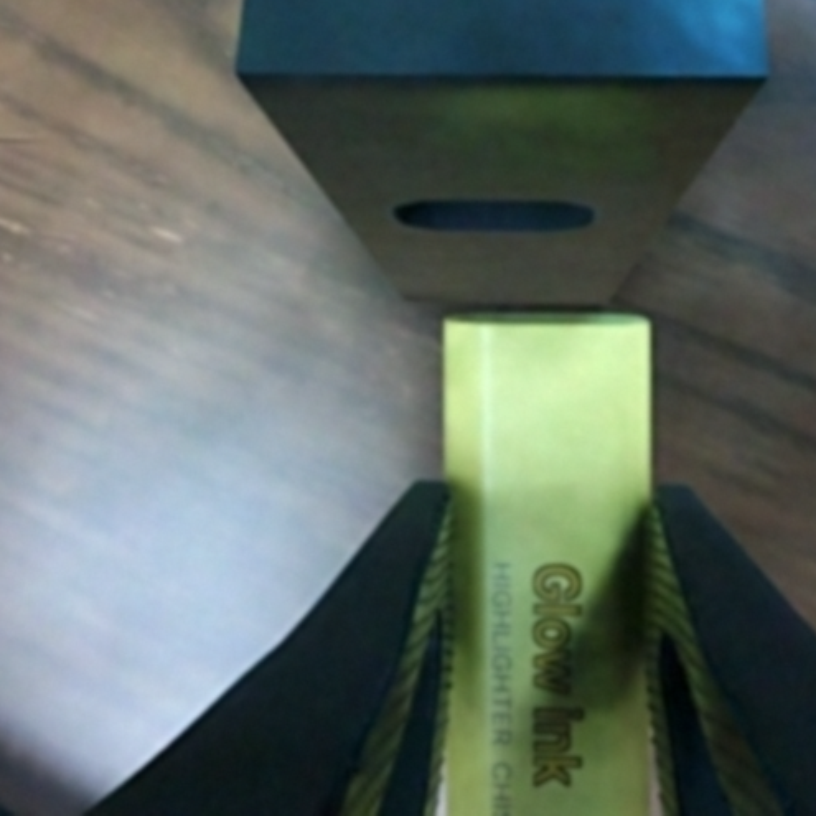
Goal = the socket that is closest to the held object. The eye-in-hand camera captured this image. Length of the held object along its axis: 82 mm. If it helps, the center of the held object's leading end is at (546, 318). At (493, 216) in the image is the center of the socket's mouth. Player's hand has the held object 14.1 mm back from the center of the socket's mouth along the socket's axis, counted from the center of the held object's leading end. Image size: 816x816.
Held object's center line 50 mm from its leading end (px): (546, 757)
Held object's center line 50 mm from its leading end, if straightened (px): (547, 811)
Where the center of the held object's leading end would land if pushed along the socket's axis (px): (546, 203)

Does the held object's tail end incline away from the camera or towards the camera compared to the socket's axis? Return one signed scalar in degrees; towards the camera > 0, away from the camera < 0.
-13

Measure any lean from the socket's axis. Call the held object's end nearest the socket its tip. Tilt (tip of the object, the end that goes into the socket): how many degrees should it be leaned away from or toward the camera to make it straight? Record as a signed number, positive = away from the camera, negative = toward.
13°

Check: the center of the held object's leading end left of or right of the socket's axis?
Right

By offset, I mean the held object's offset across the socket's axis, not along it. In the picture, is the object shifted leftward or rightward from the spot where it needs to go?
It's shifted rightward.

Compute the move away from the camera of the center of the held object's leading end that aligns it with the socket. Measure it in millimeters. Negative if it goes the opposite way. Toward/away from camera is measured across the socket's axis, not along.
6.6

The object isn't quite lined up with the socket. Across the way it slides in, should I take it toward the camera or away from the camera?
away
